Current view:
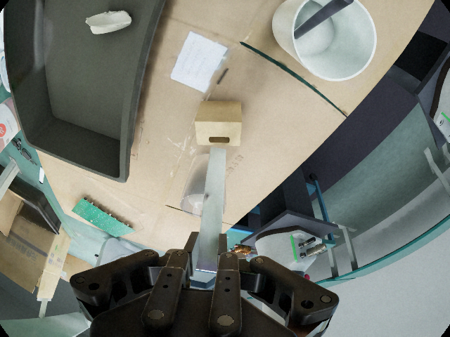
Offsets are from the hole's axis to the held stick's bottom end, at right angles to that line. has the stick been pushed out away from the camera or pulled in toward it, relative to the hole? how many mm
pushed out away from the camera, 13.7 mm
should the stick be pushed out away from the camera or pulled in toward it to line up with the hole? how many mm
pulled in toward the camera, 13.7 mm
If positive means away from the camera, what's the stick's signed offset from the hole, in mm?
+13.7 mm
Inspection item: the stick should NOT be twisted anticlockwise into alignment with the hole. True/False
False
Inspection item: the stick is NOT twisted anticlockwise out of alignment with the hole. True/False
True
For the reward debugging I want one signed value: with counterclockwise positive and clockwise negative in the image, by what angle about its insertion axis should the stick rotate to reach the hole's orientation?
7°
